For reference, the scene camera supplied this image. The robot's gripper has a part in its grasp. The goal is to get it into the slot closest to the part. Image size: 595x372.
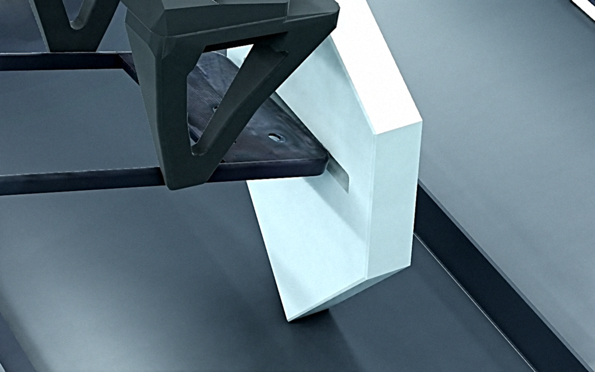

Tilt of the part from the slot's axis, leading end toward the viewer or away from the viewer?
Away
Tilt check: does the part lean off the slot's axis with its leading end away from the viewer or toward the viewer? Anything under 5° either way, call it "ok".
Away
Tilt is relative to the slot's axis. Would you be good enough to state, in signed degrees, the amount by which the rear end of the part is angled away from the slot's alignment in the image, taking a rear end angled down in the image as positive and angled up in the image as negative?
-11°
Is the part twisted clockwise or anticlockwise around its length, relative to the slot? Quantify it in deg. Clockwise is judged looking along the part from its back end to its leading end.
Anticlockwise, 1°
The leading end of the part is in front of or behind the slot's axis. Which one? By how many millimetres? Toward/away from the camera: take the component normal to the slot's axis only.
Behind, 3.8 mm
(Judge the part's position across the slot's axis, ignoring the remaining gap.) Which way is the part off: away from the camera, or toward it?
away
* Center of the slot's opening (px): (294, 122)
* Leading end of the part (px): (275, 109)
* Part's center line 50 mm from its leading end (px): (160, 114)
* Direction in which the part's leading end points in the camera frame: [0.79, -0.05, 0.62]
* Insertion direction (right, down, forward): [0.88, -0.27, 0.39]
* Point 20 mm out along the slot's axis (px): (244, 137)
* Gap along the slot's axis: 3.9 mm
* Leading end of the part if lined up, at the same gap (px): (284, 125)
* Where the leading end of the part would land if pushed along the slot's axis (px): (285, 107)
